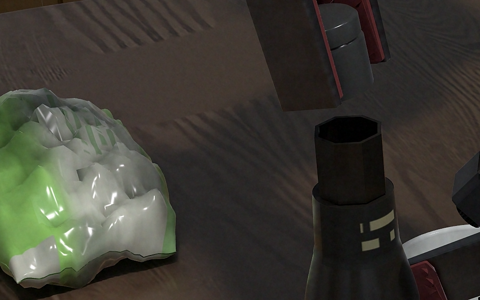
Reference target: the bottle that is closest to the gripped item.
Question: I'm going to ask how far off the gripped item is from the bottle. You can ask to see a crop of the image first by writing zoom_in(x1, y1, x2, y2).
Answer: zoom_in(250, 70, 420, 240)
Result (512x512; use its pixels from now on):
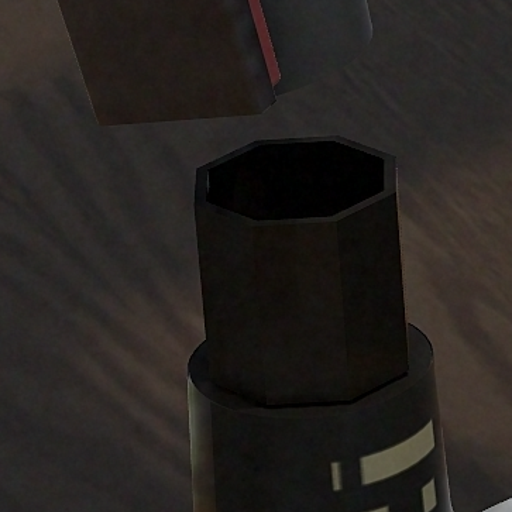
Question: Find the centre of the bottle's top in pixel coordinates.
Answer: (294,179)
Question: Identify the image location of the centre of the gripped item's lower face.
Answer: (242,56)
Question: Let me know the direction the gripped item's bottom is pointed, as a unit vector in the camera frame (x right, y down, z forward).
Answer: [0.22, 0.90, 0.36]
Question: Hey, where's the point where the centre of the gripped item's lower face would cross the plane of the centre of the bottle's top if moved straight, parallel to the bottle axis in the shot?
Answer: (254,195)
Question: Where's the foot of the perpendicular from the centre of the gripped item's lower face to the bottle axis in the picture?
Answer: (283,40)
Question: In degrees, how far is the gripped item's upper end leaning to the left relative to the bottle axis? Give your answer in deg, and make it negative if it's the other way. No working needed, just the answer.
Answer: +7
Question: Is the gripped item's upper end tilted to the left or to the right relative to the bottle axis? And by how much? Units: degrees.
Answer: left, 7°
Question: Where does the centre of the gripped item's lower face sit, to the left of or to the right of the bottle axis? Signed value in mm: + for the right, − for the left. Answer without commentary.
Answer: -4.9
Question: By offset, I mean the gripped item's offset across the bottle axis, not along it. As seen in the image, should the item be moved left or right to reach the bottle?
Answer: Right
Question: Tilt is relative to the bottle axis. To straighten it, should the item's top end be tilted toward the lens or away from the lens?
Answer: Toward the lens, 3 degrees.
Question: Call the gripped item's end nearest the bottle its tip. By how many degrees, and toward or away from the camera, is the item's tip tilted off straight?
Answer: 3 degrees, toward the camera.
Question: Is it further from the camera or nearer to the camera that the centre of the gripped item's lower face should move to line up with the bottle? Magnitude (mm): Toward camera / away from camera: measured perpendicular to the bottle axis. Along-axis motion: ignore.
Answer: further, 3.5 mm
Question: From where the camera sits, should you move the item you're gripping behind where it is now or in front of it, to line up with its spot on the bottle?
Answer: Behind
